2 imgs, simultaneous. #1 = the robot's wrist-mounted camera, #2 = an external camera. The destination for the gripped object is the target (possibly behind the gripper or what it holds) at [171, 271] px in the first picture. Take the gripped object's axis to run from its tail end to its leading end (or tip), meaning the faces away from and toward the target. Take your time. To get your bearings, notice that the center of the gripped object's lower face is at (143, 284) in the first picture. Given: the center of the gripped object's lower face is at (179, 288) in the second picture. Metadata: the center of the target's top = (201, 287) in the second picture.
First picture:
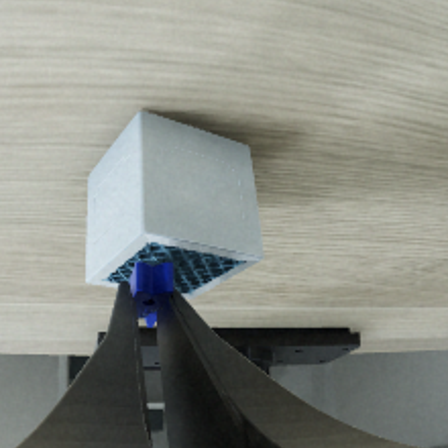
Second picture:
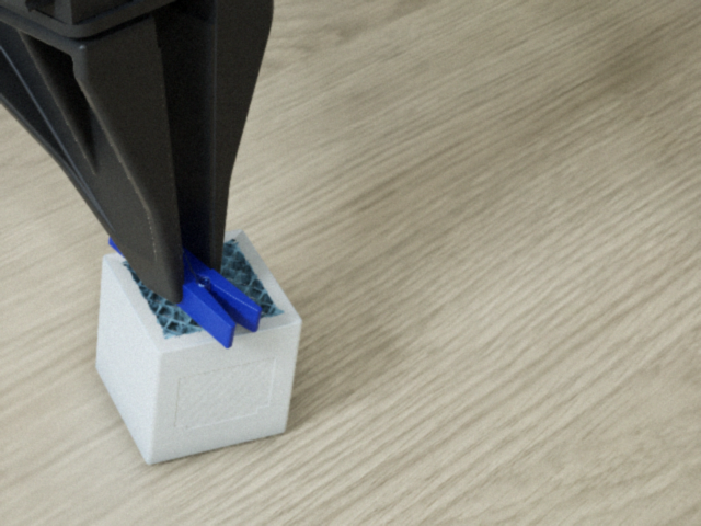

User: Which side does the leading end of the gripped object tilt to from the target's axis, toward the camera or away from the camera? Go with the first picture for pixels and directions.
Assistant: Toward
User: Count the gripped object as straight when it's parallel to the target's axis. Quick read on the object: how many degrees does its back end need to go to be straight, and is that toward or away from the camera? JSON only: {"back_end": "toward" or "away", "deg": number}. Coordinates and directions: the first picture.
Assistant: {"back_end": "toward", "deg": 4.3}
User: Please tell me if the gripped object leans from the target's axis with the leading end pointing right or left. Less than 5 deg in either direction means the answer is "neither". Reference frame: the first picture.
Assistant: neither
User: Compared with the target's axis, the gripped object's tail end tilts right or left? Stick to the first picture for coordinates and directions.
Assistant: Left
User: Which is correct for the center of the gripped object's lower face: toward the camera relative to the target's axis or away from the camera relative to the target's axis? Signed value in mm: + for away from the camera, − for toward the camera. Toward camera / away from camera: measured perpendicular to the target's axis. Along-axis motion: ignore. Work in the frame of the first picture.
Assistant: -0.8
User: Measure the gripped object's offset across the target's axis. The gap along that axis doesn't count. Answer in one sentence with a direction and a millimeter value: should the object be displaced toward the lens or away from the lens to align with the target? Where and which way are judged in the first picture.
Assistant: It should be displaced 0.8 mm away from the lens.
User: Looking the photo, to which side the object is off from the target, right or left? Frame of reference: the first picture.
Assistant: Left
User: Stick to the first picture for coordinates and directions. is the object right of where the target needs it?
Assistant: no
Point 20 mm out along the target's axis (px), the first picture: (174, 338)
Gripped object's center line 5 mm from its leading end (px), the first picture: (143, 301)
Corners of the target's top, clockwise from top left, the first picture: (83, 283), (142, 231), (267, 258), (192, 299)
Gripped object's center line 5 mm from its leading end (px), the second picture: (182, 274)
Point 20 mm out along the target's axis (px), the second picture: (208, 225)
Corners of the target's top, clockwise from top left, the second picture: (100, 254), (242, 226), (305, 322), (156, 354)
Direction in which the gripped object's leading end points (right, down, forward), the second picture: [-0.18, 0.72, 0.67]
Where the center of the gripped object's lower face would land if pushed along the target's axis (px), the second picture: (178, 301)
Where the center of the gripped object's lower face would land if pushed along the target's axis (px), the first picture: (143, 270)
